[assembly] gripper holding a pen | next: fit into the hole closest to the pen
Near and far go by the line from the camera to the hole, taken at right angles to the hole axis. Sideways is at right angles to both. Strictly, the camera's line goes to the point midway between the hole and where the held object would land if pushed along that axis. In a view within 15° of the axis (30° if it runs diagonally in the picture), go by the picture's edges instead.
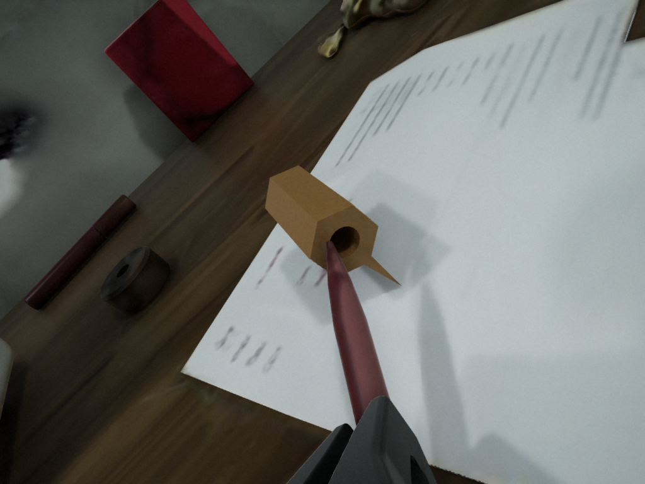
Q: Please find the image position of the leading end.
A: (328, 241)
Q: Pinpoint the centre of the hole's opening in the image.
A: (344, 242)
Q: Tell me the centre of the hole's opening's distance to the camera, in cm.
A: 16.1 cm
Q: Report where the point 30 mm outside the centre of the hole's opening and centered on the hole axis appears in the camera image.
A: (390, 283)
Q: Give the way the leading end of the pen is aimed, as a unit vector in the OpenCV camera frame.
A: [-0.18, -0.73, 0.66]
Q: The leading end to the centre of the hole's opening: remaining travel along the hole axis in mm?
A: 1.6 mm
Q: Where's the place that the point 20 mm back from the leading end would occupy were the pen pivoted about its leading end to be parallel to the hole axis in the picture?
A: (356, 268)
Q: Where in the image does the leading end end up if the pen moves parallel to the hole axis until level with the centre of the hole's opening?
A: (326, 239)
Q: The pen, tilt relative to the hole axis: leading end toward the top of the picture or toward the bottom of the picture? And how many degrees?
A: 23 deg up
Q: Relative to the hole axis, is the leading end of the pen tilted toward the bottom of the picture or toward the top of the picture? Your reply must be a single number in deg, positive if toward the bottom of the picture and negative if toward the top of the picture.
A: -23
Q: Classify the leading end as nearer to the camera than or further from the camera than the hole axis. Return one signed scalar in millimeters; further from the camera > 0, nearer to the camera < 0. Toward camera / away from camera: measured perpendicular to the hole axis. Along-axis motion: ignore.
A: -5.2
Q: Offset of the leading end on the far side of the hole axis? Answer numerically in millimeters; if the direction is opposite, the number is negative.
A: -5.2
